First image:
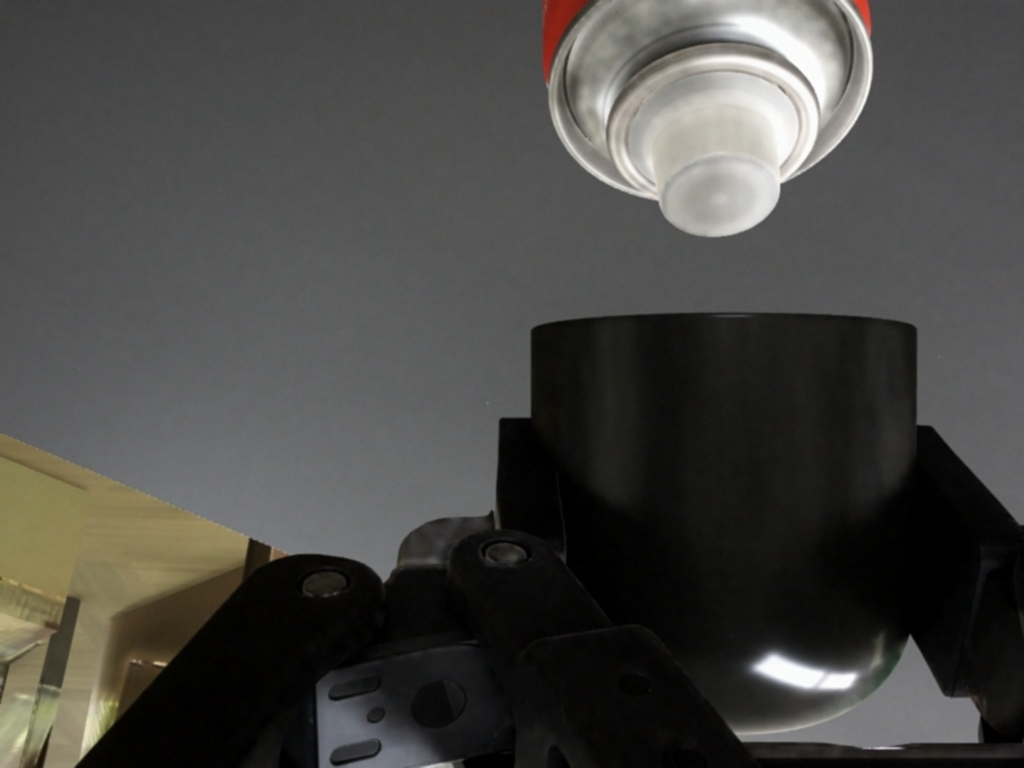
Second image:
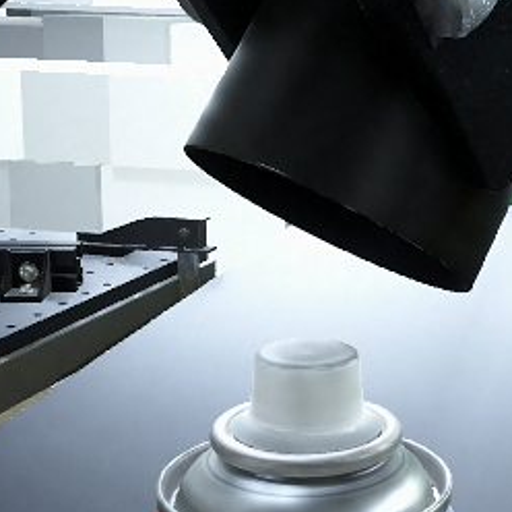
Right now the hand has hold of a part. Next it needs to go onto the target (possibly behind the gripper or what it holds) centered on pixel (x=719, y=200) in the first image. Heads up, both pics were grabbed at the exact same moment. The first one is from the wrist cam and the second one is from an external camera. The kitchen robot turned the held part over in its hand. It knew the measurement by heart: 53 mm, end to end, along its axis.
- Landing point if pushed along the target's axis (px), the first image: [706, 213]
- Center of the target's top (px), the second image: [307, 350]
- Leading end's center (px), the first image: [718, 331]

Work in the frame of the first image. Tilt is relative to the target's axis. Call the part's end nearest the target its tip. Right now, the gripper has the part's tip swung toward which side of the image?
Right
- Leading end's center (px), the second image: [328, 223]
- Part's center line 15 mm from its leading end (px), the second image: [368, 143]
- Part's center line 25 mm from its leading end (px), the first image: [717, 512]

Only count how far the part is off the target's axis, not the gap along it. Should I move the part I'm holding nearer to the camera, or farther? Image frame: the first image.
I should move it nearer.

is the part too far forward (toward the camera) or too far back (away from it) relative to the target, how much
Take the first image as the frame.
too far back, 2.5 mm

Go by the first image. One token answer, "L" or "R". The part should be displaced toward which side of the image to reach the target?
R

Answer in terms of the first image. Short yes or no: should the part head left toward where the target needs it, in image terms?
No
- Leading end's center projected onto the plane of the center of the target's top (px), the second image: [326, 350]

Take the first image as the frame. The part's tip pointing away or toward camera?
toward

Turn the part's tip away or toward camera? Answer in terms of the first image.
away
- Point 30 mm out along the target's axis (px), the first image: [737, 369]
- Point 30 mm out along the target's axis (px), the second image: [308, 172]
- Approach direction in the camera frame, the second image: [-0.03, 0.98, 0.21]

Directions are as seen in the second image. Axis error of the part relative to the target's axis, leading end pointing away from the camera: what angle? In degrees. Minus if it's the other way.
-19
